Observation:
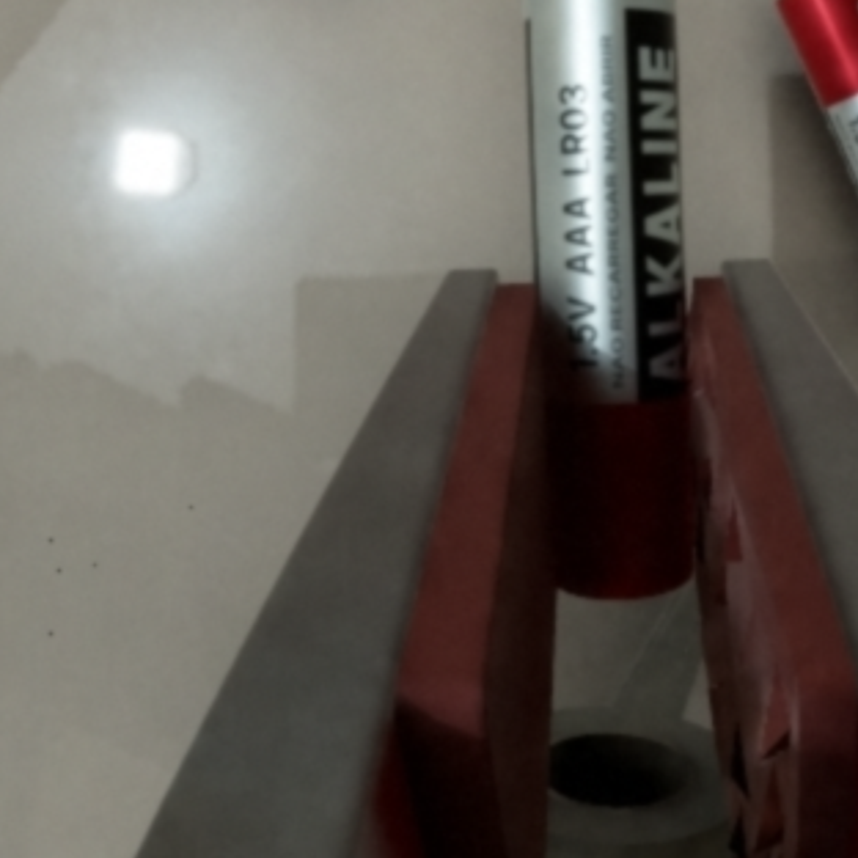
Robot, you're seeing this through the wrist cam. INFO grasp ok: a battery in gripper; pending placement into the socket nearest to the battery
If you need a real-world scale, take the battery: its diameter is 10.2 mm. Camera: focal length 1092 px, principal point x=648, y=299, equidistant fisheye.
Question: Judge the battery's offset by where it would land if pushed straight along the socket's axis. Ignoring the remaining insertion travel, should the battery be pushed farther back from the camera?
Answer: No.
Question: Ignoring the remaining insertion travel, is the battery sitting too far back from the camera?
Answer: Yes.
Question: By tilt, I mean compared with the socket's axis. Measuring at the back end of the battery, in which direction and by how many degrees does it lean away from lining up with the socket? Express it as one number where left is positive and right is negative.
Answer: +6°
